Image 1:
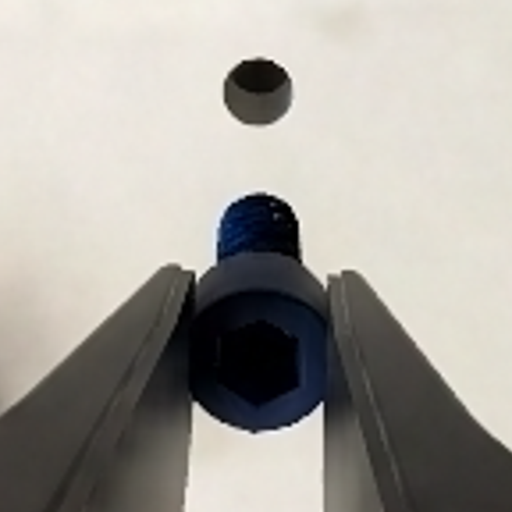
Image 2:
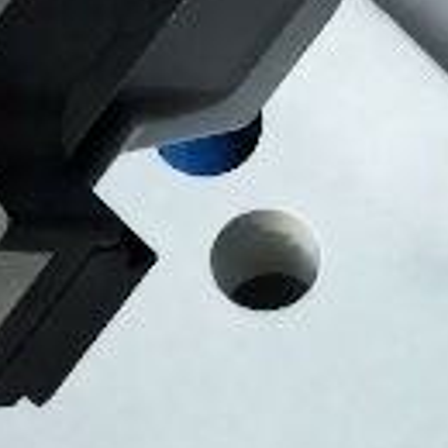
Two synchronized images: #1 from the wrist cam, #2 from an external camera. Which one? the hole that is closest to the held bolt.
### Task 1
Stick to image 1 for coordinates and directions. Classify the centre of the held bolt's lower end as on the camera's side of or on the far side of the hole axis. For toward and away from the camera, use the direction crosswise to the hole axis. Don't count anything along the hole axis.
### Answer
far side

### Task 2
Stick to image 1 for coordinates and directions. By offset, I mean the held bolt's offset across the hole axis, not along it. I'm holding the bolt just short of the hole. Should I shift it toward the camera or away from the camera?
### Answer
I should shift it toward the camera.

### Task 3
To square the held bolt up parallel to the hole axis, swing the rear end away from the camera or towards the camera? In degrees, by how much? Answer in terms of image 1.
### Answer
away, 1°

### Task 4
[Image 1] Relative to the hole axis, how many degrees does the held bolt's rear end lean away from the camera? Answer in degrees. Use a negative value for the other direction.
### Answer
-1

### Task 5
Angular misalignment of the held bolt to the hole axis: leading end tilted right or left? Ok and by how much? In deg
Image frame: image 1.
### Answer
left, 1°
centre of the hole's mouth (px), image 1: (258, 92)
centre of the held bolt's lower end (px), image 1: (258, 228)
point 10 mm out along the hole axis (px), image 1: (257, 116)
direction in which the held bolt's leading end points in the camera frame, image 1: [0.02, -0.21, 0.98]
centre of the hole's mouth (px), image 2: (265, 259)
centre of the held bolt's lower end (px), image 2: (207, 126)
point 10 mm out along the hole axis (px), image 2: (260, 211)
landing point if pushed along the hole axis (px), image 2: (231, 298)
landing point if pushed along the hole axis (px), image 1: (261, 125)
